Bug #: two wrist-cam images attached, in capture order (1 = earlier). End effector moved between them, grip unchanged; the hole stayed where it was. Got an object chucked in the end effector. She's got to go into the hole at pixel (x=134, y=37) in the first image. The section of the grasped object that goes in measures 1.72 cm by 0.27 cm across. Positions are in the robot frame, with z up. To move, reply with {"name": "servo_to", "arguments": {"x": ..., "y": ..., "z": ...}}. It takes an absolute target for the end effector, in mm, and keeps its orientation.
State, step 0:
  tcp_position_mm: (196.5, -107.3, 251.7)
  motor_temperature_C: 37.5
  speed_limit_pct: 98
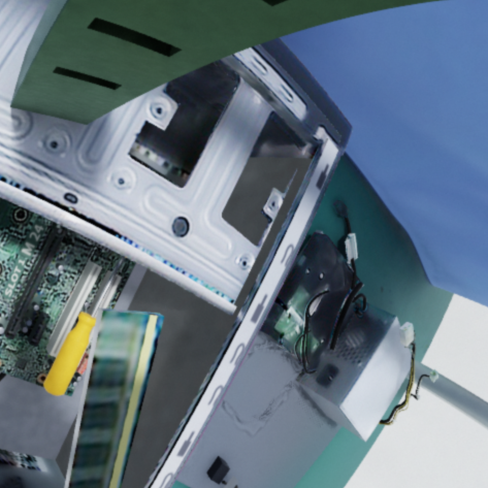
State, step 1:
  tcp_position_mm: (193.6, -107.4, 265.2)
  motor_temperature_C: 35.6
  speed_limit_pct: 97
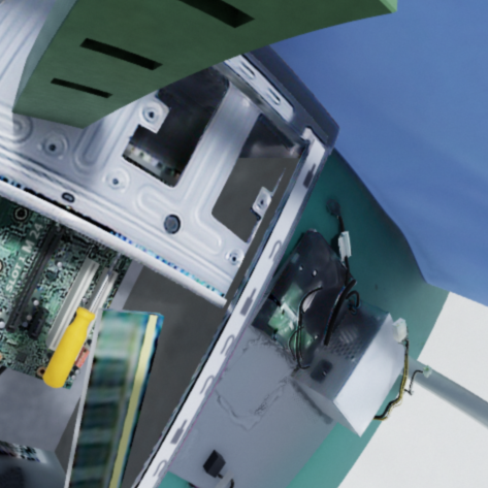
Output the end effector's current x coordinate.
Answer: 193.6

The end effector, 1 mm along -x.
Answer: {"name": "servo_to", "arguments": {"x": 192.6, "y": -107.4, "z": 265.2}}
